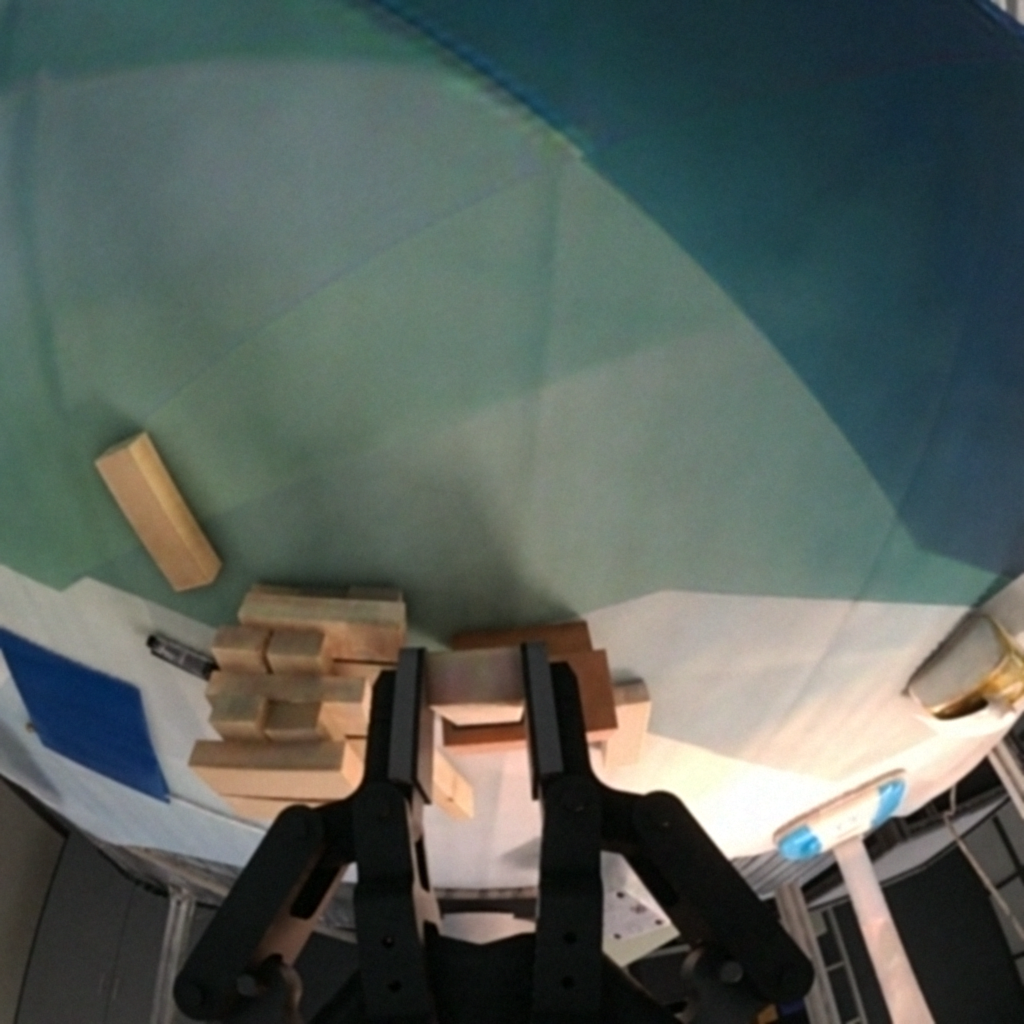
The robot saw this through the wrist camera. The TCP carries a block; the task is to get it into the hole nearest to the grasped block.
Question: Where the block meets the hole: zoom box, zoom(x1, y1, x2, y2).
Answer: zoom(400, 620, 570, 790)
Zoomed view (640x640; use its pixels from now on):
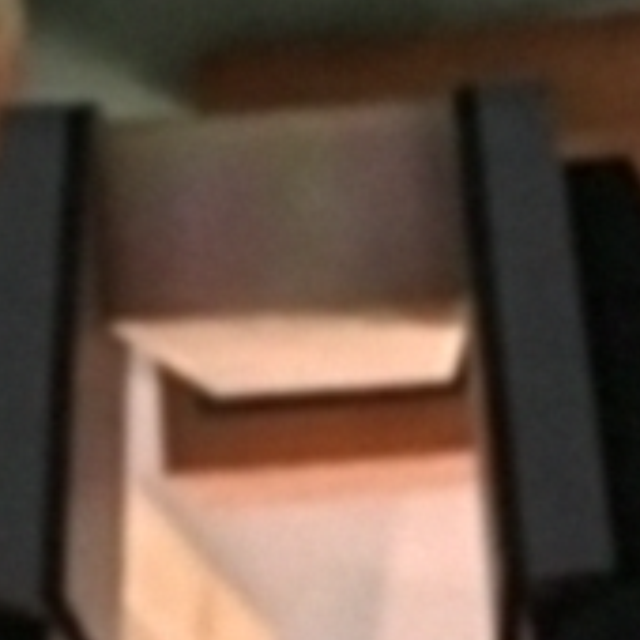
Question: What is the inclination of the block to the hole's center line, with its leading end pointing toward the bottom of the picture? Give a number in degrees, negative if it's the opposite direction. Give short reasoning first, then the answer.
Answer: Leading end at (327, 319)
50 mm back along its center line: (299, 259)
If it were straight, that would be at (271, 201)
The difference has a component of 57.1 px toward the bottom of the picture
At about 12.01 px/mm, that's 57.1 / 12.01 = 4.8 mm
Its back end leans asin(4.8 / 50) = 6° that way, so its leading end points toward the top of the picture
Final answer: -6
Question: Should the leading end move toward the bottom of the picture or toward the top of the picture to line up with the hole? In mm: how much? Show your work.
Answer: Leading end at (327, 319), hole at (336, 321)
Gap along the axis ≈ 2.7 mm
Pushed straight in, it lands at (329, 323)
Its miss has a component of 2.3 px toward the bottom of the picture
Scale that way ≈ 9.2 px/mm
Offset = 2.3 / 9.2 = 0.2 mm
Final answer: up, 0.2 mm
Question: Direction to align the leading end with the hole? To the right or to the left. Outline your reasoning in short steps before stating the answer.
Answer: Leading end at (327, 319), hole at (336, 321)
Gap along the axis ≈ 2.7 mm
Pushed straight in, it lands at (329, 323)
Its miss has a component of 6.6 px to the left
Scale that way ≈ 9.53 px/mm
Offset = 6.6 / 9.53 = 0.7 mm
Final answer: right
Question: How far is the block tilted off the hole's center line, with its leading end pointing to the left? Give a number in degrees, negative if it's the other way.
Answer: 3
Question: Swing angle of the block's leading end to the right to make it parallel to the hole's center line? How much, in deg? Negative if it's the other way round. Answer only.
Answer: 3
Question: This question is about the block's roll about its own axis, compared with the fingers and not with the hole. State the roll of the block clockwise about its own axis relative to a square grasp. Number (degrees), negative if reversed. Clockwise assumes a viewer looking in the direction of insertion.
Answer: -1
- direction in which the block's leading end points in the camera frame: [0.00, 0.44, 0.90]
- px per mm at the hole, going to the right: 9.5
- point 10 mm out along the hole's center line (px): (327, 303)
